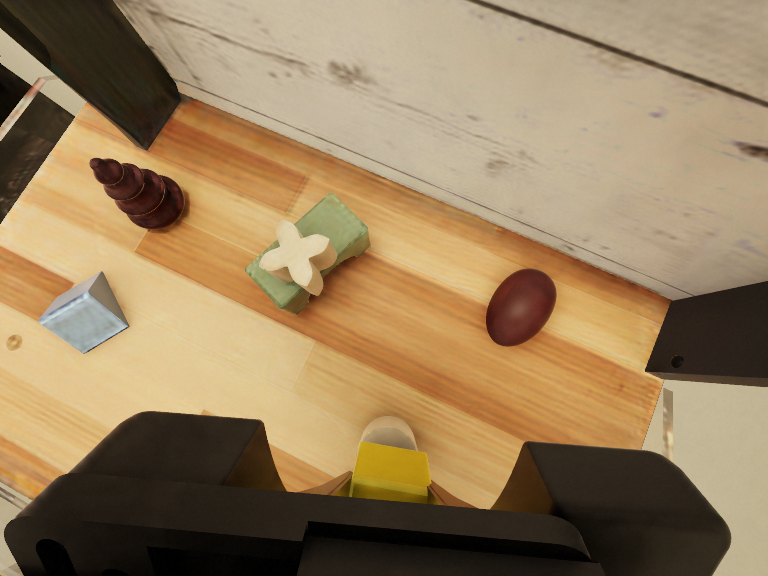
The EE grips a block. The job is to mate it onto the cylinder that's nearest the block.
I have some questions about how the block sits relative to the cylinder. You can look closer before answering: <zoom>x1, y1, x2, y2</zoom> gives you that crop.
<zoom>290, 410, 440, 560</zoom>
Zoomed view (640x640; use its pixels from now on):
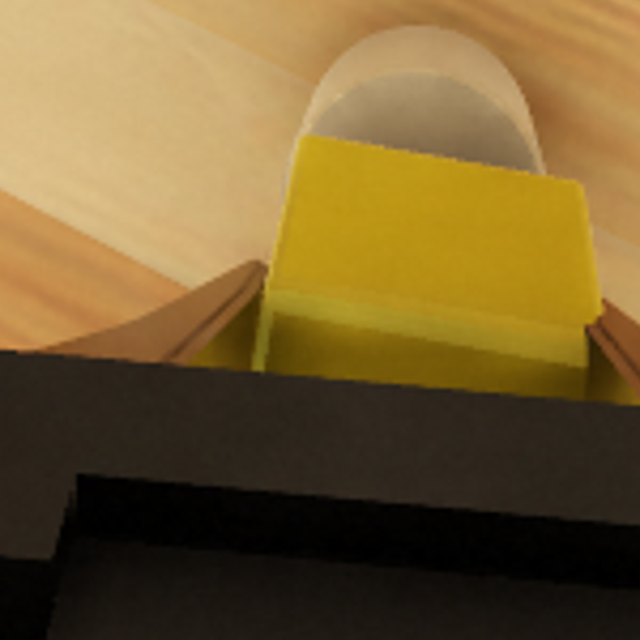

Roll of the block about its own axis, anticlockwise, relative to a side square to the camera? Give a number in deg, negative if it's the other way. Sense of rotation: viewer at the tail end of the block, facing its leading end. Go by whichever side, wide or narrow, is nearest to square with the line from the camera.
-7

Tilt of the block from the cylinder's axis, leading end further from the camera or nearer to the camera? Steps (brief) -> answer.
If it were straight, the block would be seen about 17° from end-on
It's seen about 29° from end-on
Its tail end leans 29 - 17 = 12° further from the camera, so its leading end points nearer to the camera
Final answer: Nearer

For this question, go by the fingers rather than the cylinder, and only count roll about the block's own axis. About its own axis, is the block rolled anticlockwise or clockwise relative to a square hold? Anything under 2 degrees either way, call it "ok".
Clockwise

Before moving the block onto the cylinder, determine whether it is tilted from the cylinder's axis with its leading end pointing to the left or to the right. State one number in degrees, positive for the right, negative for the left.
0

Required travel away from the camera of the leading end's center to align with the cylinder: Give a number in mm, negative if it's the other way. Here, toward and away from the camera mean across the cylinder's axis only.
-6.2

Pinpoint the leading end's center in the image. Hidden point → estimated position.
[419, 291]

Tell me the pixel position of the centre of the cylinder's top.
[414, 211]

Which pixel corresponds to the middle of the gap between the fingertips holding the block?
[406, 313]

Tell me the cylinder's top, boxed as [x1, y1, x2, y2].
[279, 69, 550, 357]

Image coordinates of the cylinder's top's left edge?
[278, 202]

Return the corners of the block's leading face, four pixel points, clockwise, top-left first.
[300, 126], [584, 176], [537, 457], [255, 406]

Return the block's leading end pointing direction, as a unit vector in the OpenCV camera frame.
[0.04, -0.02, 1.00]

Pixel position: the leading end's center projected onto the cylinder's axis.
[413, 226]

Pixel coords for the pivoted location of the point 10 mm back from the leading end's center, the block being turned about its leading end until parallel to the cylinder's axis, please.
[417, 326]

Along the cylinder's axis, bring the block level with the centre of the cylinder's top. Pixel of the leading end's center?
[420, 274]
